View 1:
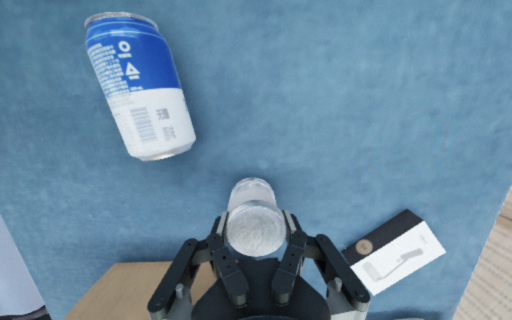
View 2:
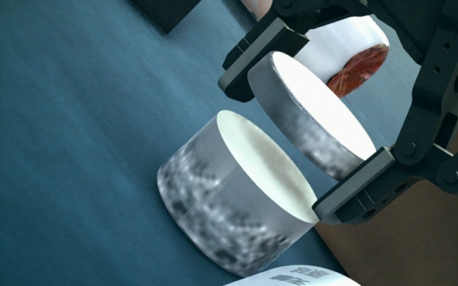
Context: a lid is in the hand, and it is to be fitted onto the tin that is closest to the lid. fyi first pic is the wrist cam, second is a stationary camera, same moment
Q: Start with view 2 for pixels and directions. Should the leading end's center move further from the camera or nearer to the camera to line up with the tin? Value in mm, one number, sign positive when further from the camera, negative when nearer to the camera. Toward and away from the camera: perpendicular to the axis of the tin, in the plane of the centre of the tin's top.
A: -5
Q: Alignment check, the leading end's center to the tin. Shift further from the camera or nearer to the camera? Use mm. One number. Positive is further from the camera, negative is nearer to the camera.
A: -5
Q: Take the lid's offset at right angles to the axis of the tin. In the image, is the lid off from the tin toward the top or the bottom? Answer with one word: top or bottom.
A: top
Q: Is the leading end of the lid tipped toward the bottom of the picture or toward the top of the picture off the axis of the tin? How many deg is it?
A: Down, 1 deg
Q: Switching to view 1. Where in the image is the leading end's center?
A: [256, 225]
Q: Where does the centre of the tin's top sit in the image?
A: [252, 211]
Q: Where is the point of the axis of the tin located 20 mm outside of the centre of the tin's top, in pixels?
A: [252, 222]
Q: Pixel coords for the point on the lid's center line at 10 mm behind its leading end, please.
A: [256, 231]
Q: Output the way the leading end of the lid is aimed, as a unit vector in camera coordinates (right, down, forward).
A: [-0.03, -0.29, 0.96]
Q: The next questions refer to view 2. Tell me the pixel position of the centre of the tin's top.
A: [269, 165]
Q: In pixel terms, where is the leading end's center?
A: [303, 126]
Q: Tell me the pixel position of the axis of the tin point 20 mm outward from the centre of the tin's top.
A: [306, 132]
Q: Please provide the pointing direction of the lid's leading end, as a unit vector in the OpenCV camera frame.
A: [-0.69, 0.66, 0.29]
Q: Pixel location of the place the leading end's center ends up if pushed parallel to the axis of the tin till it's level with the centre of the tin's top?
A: [268, 158]
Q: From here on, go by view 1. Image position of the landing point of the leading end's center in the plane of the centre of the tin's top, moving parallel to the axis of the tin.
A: [255, 214]
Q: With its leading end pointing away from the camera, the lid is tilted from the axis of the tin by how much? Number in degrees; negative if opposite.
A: 0
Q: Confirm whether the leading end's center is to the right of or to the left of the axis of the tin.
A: Right
